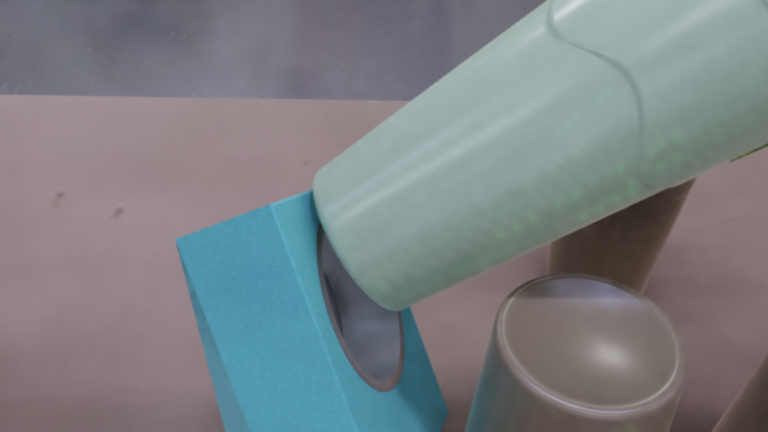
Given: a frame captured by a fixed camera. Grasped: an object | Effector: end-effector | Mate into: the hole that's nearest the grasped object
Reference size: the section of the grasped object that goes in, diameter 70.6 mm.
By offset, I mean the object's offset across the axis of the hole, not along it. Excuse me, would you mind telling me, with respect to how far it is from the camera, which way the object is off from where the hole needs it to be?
Too near the camera
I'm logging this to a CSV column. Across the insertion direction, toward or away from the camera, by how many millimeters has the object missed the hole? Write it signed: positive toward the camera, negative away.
5.3
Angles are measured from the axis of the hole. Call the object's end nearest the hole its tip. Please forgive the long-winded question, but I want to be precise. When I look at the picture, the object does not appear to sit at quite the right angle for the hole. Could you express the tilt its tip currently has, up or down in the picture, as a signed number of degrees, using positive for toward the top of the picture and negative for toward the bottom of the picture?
-11°
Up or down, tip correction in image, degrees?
Up 11°
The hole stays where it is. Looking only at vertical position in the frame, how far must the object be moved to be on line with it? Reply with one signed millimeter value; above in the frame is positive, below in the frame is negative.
-22.5 mm
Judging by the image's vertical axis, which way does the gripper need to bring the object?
Down
